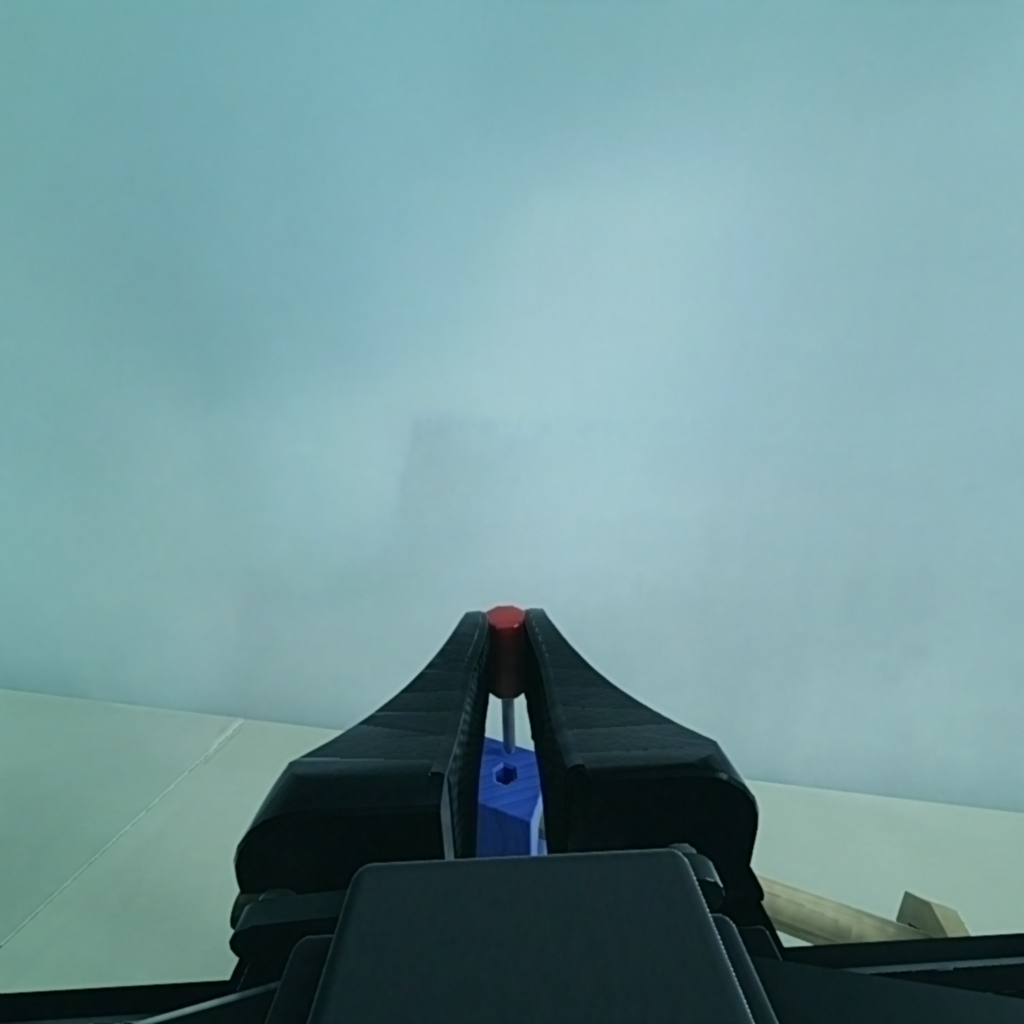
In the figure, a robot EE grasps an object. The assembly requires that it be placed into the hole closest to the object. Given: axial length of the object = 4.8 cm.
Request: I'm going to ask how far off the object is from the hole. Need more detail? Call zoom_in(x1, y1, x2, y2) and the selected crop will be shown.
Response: zoom_in(410, 670, 590, 850)
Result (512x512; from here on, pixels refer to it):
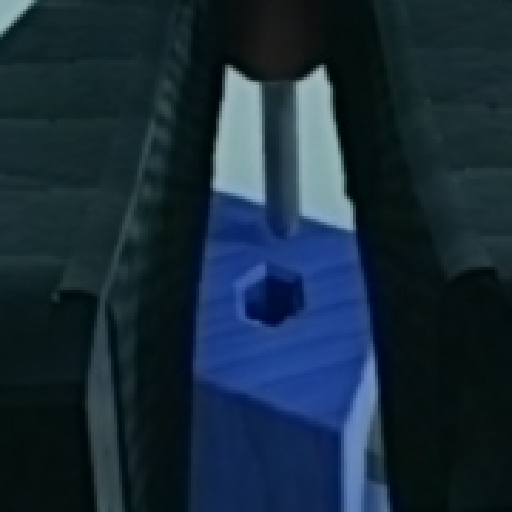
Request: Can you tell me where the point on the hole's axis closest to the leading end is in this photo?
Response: (270, 285)
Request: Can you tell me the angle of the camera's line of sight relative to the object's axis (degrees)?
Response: 45°
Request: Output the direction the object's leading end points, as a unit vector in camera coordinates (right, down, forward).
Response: [0.03, 0.97, 0.23]
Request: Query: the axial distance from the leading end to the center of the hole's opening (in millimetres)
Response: 1.2 mm
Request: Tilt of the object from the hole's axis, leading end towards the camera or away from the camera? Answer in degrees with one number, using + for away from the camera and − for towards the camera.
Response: -1
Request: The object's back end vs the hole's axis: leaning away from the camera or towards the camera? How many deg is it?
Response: Away, 1°
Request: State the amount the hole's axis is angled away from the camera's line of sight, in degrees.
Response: 42°
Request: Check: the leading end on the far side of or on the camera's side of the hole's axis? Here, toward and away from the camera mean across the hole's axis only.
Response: Far side
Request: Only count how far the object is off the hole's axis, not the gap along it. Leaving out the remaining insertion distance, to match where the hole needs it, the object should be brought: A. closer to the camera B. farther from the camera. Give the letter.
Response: A
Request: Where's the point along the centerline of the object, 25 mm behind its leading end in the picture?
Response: (276, 38)
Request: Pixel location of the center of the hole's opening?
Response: (270, 294)
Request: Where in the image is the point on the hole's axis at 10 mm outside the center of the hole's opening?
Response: (268, 217)
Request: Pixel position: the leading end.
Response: (283, 232)
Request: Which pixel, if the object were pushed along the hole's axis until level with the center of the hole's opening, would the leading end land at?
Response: (283, 241)
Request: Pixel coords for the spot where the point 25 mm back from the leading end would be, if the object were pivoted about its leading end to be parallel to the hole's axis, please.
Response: (279, 40)
